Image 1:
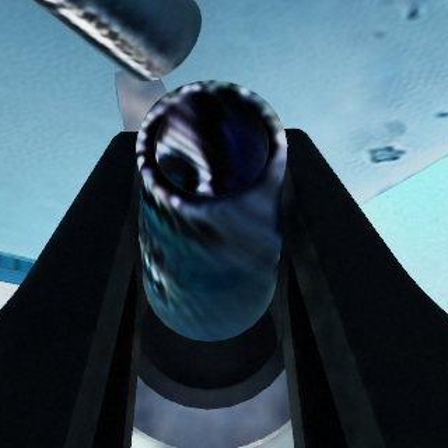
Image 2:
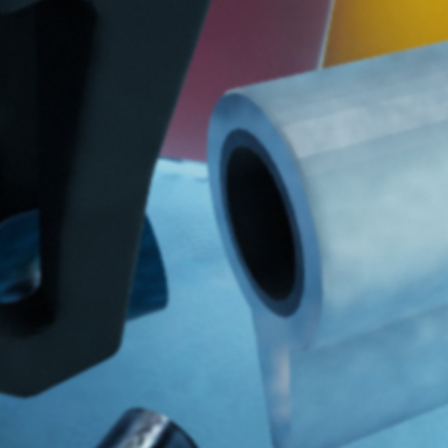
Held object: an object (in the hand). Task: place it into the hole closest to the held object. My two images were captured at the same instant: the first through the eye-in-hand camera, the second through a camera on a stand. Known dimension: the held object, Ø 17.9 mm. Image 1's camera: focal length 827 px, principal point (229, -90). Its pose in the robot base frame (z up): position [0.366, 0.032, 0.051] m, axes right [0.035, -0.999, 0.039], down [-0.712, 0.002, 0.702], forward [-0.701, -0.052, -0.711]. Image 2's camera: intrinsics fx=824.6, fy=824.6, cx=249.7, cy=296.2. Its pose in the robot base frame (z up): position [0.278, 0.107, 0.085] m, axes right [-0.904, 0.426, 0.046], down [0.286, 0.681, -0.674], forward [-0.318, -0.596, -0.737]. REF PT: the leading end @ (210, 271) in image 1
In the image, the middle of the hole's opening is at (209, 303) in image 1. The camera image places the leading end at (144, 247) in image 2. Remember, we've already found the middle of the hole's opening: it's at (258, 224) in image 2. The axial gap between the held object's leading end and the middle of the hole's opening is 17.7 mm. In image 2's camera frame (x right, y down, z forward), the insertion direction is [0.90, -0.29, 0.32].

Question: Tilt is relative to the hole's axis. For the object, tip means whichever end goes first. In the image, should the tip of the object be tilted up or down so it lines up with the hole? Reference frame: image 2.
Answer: down

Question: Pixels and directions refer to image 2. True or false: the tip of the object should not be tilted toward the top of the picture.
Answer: True

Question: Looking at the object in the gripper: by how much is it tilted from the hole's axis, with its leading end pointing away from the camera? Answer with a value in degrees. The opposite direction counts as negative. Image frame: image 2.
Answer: -1

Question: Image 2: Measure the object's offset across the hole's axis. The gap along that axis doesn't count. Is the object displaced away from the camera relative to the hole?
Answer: No
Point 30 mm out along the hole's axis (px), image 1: (213, 213)
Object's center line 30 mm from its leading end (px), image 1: (211, 153)
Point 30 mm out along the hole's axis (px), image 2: (58, 282)
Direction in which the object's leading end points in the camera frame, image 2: [0.90, -0.31, 0.30]
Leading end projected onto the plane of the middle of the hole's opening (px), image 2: (260, 214)
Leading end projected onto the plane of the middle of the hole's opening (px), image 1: (207, 319)

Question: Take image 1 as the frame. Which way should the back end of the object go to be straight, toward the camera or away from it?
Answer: Toward the camera, by 2°.

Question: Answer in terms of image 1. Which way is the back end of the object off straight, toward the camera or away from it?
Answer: Away from the camera, by 2°.

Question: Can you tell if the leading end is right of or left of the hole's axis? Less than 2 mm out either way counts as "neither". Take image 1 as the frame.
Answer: neither
